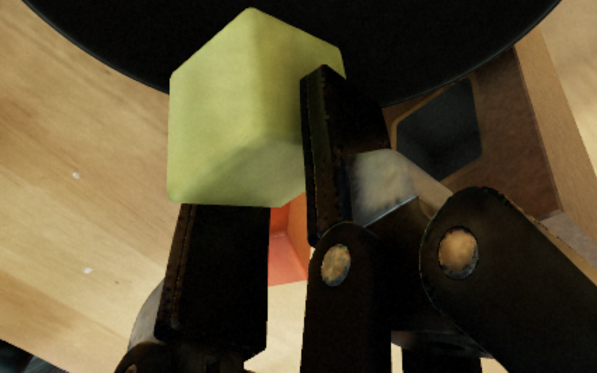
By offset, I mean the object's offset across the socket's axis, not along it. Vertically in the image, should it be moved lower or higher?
Higher
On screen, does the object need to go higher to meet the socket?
Yes
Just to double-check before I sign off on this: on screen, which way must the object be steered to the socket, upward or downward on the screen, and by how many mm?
Upward, 19 mm
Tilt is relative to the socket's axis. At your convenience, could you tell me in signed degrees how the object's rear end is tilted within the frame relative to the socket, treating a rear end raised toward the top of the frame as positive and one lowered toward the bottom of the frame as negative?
-14°
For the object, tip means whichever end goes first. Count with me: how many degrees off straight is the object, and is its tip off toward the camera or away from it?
24 degrees, away from the camera.
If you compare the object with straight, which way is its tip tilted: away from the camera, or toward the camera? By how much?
Away from the camera, 24 degrees
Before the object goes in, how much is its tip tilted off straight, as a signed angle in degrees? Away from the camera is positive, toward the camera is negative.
+24°
